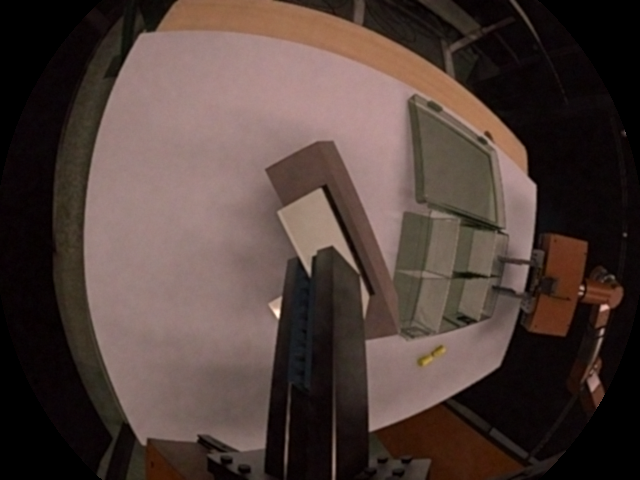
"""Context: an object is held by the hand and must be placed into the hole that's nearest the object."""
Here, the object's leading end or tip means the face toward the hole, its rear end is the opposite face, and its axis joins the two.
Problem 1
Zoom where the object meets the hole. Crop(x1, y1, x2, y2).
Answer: crop(200, 120, 410, 330)
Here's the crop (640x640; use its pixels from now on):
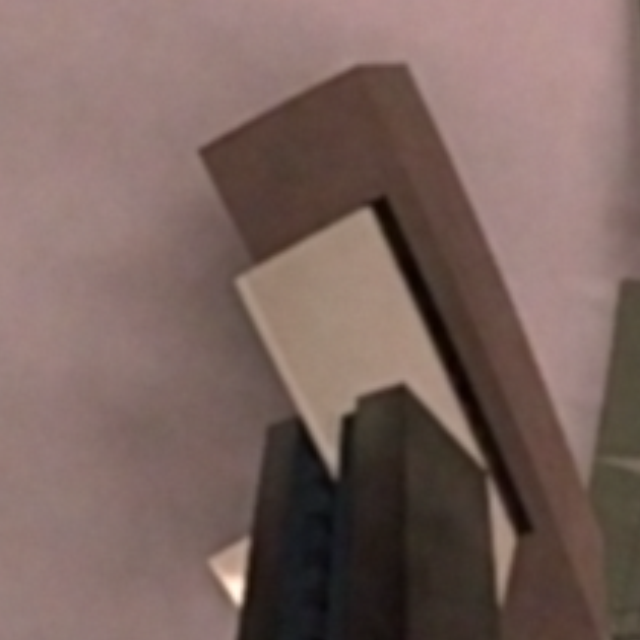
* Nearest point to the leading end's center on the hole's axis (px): (456, 393)
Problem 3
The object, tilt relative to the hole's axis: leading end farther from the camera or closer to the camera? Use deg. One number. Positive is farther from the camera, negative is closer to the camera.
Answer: 0.3
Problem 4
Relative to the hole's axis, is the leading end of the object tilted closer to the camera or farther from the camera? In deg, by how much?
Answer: 0.3° farther
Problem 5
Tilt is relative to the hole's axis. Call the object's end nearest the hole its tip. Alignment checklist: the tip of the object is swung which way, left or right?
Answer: right
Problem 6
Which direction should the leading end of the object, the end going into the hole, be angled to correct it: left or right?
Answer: left
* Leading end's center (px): (447, 387)
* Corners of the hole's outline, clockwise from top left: (361, 204), (386, 193), (535, 532), (514, 537)
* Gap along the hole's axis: 3 mm
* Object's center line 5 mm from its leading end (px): (441, 401)
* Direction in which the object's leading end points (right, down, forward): [0.30, -0.40, 0.87]
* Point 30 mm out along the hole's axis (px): (428, 492)
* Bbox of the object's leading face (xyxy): [362, 206, 515, 538]
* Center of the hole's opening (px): (459, 384)
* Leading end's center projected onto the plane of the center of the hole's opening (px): (450, 378)
